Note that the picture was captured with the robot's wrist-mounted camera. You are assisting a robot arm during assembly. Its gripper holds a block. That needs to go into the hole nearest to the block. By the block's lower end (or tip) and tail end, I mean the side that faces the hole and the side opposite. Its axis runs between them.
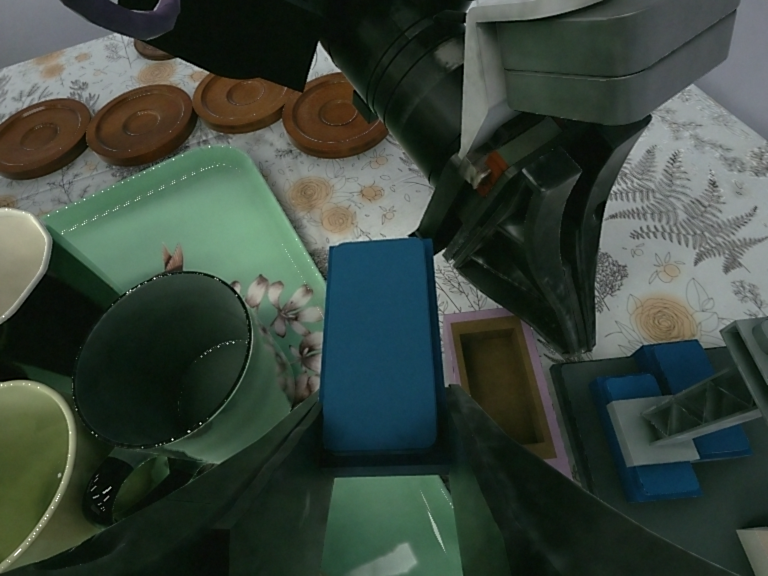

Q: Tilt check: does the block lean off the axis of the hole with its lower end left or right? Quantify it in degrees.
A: Right, 0.6 deg
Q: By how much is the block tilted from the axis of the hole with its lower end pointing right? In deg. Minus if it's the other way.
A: 0.6
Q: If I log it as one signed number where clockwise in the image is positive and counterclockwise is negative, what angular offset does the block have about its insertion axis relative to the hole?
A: 4.0°
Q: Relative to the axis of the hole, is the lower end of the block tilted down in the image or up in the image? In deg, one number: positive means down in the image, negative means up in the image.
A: 1.5
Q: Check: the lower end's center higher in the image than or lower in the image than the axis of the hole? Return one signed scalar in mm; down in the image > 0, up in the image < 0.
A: 25
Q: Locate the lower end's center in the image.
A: [387, 363]
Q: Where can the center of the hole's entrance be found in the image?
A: [498, 384]
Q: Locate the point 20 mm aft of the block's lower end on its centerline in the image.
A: [380, 336]
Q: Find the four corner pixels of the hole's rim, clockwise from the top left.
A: [459, 334], [515, 327], [545, 442], [480, 449]
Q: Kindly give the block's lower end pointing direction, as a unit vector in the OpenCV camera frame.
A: [0.11, 0.51, 0.86]
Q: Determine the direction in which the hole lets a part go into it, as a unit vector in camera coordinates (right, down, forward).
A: [0.10, 0.48, 0.87]
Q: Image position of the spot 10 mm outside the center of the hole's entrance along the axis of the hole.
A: [501, 379]
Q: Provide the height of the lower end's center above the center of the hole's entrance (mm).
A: 115 mm
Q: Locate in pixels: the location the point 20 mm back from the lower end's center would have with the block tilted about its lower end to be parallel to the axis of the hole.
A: [380, 338]
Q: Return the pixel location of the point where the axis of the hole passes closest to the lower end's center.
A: [548, 284]
